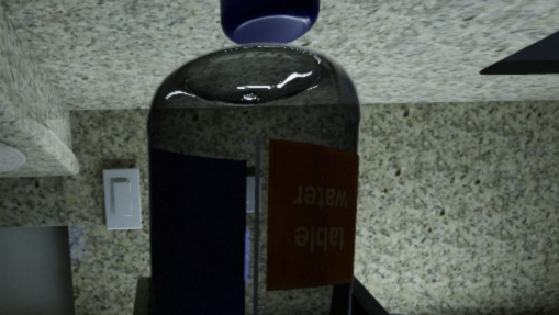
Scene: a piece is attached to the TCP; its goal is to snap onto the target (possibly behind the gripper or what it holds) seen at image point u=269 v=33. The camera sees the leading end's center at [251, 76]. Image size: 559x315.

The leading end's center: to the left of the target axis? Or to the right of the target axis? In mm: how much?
Left, 5.7 mm

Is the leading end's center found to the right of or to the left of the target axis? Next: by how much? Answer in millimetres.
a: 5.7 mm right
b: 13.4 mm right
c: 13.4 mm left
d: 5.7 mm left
d

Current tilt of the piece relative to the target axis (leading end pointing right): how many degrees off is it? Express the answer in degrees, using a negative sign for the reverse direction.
1

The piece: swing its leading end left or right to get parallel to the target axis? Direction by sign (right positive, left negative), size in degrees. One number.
-1

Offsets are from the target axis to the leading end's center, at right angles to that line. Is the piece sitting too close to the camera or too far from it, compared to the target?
Too far

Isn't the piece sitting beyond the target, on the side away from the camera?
Yes

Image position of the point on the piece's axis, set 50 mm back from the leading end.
[248, 231]

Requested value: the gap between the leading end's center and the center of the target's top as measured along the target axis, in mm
11.7 mm

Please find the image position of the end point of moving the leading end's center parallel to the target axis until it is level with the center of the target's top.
[250, 37]
